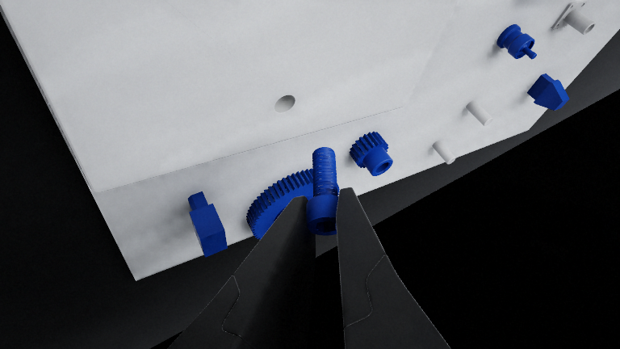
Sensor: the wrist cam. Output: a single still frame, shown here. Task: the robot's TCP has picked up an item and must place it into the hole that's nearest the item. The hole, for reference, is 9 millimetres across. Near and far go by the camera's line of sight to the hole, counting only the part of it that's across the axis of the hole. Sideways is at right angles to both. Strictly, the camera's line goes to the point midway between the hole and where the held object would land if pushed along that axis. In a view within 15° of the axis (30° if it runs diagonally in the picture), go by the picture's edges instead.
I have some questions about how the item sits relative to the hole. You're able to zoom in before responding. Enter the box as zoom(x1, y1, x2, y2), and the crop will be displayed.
zoom(260, 60, 450, 250)
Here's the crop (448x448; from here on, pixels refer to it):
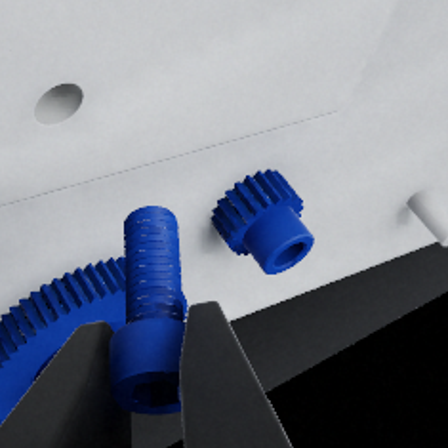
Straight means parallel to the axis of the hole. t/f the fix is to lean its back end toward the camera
false
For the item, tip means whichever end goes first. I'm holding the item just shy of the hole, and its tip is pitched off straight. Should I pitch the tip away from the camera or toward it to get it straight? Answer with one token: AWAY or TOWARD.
TOWARD
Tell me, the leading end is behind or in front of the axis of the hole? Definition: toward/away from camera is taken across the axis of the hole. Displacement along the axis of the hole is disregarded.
in front
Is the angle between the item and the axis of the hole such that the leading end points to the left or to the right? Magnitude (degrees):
25 degrees right
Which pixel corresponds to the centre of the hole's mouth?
[59, 105]
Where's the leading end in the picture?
[150, 223]
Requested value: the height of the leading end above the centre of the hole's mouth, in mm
31.6
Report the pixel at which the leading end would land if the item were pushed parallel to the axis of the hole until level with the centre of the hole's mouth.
[56, 84]
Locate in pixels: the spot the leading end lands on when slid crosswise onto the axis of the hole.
[150, 241]
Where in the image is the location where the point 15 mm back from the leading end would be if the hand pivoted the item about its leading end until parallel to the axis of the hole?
[203, 300]
